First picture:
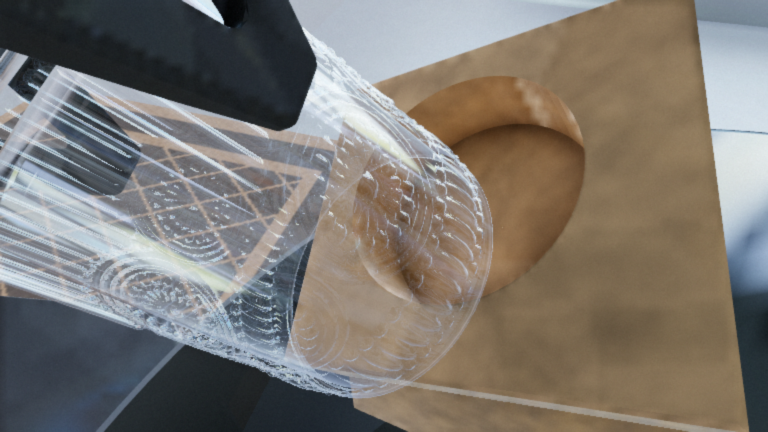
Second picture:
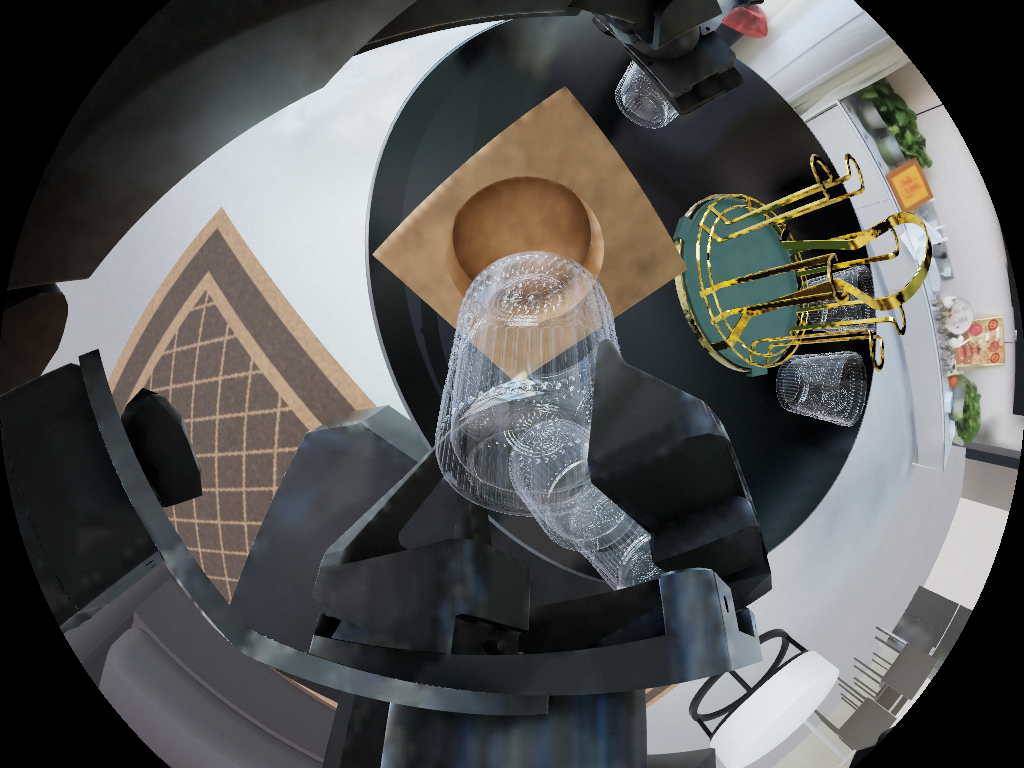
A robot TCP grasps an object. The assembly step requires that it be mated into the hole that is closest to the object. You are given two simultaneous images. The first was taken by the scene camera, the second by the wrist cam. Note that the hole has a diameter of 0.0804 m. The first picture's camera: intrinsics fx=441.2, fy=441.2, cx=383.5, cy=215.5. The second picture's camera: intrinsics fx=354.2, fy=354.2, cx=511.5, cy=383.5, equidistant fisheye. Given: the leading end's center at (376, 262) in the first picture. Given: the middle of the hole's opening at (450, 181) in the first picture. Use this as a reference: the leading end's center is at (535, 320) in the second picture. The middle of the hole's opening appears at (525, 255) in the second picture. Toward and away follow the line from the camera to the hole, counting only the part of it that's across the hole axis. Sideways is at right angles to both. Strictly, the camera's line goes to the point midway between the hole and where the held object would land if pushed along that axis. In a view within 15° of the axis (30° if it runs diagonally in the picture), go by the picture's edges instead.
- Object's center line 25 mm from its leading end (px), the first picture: (318, 228)
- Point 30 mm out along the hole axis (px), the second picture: (530, 277)
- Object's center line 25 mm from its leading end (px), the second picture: (535, 346)
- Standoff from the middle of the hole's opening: 7.5 mm
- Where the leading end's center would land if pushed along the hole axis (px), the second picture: (534, 313)
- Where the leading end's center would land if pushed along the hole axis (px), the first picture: (390, 270)
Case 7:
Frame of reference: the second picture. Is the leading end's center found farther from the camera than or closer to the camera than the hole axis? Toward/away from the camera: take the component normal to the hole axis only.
Farther
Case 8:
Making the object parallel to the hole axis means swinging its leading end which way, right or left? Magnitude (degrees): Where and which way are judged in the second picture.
5 degrees left
